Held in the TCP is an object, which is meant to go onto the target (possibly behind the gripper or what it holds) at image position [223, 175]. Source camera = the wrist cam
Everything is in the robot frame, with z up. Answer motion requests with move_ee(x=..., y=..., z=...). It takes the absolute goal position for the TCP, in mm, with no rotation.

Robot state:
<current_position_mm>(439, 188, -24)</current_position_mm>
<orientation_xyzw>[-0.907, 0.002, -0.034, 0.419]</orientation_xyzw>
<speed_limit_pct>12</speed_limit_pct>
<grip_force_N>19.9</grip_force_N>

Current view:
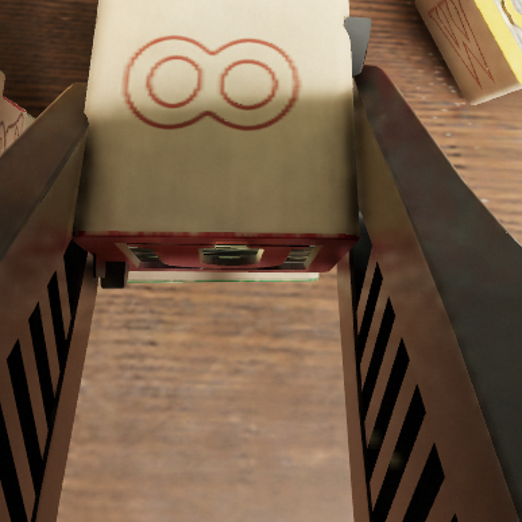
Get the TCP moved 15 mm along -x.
move_ee(x=424, y=188, z=-24)
